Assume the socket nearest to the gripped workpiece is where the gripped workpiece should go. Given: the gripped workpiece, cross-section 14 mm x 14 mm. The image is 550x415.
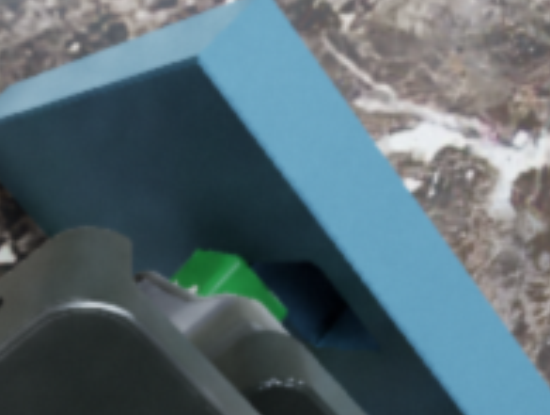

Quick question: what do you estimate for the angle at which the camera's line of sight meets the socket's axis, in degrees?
66

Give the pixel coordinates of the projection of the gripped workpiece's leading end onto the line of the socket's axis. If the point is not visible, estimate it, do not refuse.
(302,318)

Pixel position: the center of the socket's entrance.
(312,306)

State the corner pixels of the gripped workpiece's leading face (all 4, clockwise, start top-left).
(198,244), (238,251), (292,313), (250,302)

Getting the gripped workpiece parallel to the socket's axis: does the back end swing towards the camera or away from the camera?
Towards

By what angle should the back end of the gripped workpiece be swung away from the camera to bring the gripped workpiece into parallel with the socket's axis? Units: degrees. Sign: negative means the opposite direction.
-8

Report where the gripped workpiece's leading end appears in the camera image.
(244,278)

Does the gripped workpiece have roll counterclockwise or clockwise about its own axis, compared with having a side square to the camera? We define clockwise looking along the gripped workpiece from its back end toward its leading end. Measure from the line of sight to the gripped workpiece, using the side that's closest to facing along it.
Clockwise

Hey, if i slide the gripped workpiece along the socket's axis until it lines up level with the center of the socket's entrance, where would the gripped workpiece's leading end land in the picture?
(254,266)

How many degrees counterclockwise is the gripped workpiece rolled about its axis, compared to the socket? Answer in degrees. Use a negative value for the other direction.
-1

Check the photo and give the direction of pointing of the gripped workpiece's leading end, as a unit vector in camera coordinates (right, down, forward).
[0.63, -0.71, 0.30]
